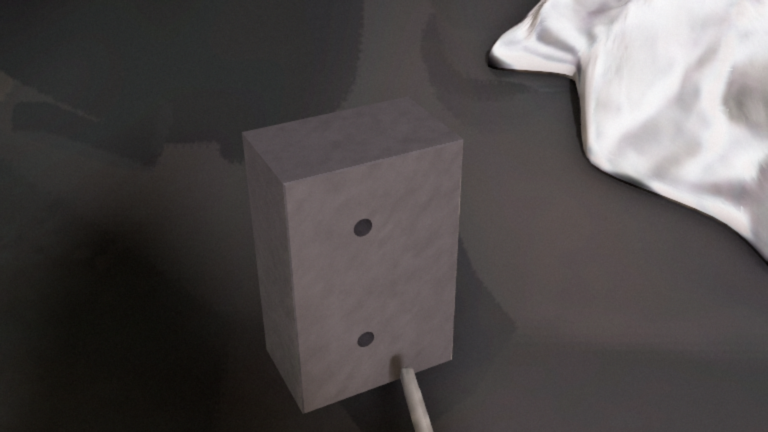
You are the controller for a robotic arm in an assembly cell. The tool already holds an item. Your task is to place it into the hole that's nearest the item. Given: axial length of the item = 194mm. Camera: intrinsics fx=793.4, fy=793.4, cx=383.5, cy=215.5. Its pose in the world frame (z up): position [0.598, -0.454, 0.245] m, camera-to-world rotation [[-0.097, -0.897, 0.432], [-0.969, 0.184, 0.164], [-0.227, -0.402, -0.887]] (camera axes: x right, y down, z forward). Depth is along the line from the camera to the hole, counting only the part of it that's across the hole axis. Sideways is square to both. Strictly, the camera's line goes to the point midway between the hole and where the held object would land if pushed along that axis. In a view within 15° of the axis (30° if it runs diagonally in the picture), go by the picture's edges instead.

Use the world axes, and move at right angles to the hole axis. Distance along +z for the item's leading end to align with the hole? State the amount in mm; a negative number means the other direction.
1.0
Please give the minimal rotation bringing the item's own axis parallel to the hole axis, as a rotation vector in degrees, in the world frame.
[9, -5, 13]
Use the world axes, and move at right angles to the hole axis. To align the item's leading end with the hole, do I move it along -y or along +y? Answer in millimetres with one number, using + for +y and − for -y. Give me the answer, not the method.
3.6
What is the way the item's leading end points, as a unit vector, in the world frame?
[0.84, 0.22, -0.50]
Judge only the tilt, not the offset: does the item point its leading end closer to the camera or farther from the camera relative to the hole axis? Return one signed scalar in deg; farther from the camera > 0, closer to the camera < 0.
8
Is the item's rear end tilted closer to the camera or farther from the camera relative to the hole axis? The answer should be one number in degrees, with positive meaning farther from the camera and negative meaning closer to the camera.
-8
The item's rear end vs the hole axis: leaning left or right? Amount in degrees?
14° left
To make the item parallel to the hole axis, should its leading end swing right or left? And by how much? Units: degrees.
14° left
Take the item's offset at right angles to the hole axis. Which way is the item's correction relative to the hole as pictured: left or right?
Left
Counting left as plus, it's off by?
-4.0 mm
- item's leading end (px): (405, 369)
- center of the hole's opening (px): (365, 339)
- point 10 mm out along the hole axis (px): (380, 359)
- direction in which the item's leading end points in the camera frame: [-0.18, -0.51, 0.84]
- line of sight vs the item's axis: 44°
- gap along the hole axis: 18.2 mm
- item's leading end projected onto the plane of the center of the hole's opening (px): (377, 333)
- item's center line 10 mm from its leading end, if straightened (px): (422, 392)
